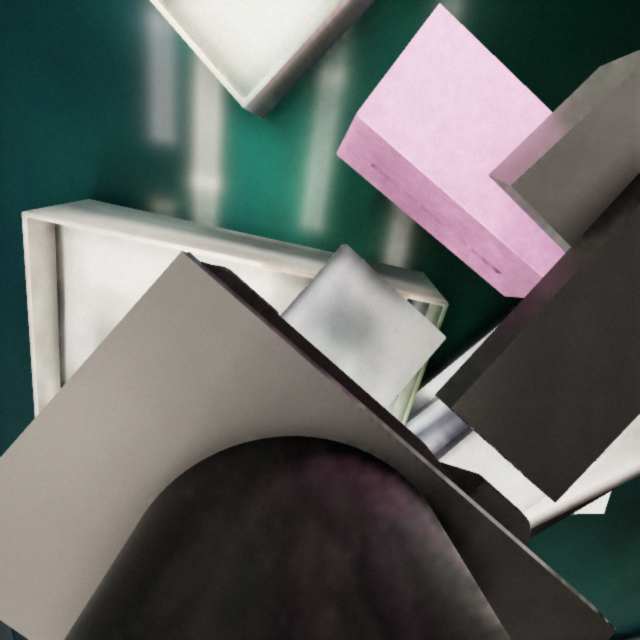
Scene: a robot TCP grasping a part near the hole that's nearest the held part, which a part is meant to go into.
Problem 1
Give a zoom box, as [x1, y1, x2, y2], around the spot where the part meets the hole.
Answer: [240, 70, 540, 370]
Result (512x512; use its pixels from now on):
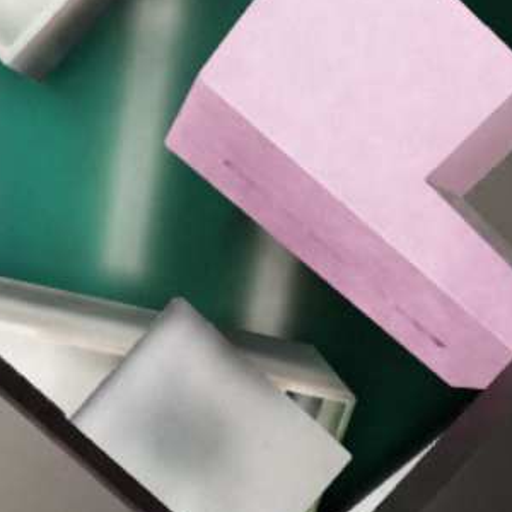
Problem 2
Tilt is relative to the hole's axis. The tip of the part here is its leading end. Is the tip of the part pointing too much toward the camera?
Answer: No
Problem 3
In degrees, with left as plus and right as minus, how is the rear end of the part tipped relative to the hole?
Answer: +3.5°
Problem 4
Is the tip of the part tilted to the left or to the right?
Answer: The tip is tilted to the right.
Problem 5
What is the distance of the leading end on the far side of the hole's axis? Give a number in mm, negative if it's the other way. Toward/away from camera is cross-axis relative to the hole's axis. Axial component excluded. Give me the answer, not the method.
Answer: 27.7
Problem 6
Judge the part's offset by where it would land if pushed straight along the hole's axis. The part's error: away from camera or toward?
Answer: Away from the camera.
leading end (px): (266, 377)
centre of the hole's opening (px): (337, 257)
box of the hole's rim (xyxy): [222, 158, 447, 347]
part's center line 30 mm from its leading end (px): (187, 469)
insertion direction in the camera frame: [0.60, -0.80, -0.01]
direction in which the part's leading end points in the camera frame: [0.66, -0.75, 0.04]
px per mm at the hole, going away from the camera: 1.7
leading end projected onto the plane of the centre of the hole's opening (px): (326, 298)
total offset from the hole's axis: 27.9 mm
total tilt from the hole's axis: 4.9 degrees
